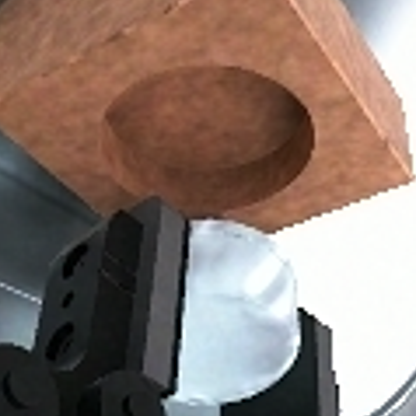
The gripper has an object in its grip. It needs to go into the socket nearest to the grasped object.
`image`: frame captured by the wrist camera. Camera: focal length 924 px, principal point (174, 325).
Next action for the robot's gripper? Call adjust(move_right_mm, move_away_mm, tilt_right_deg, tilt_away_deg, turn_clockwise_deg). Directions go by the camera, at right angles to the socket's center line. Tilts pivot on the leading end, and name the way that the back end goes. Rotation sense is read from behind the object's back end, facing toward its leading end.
adjust(0.1, -21.4, -1, 10, 0)
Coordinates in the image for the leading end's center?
(207, 283)
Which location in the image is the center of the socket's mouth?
(205, 145)
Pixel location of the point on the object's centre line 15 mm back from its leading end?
(209, 347)
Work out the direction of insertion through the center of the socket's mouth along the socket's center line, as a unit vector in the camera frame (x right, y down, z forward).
[0.01, -0.86, 0.51]
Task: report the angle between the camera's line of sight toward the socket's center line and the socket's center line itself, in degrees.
48 deg
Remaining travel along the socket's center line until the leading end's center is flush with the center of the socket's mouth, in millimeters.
13.9 mm
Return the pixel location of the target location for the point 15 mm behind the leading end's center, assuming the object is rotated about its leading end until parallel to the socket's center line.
(208, 356)
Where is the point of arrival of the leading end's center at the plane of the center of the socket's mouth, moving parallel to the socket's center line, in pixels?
(206, 222)
